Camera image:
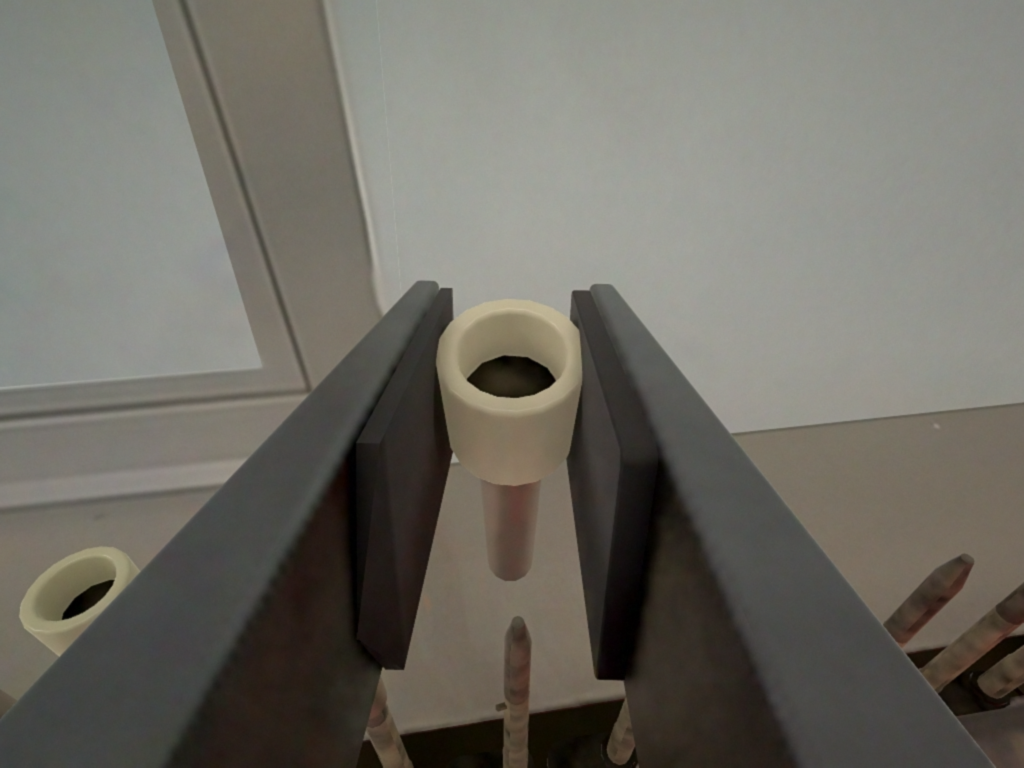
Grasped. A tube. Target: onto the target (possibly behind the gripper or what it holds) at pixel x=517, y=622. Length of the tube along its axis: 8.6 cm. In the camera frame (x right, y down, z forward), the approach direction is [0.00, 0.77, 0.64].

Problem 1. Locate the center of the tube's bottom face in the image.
[510, 558]
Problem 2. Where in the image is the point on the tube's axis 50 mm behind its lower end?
[510, 472]
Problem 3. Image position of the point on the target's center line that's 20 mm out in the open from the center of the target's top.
[518, 587]
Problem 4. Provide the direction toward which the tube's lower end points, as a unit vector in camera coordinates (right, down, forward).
[-0.01, 0.60, 0.80]
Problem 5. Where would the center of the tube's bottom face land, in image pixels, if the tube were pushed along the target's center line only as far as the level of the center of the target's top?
[510, 615]
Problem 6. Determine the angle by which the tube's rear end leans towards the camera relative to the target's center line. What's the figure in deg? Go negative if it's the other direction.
14
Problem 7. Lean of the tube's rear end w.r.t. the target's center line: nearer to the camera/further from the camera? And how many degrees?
nearer, 14°
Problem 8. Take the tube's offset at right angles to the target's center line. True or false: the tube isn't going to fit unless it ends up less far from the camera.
True
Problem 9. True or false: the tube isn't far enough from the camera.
False
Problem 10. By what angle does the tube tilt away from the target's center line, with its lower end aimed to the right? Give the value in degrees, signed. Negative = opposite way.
0
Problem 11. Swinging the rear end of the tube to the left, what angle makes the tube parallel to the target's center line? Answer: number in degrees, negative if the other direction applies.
0
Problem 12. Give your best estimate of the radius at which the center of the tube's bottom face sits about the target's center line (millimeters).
3 mm
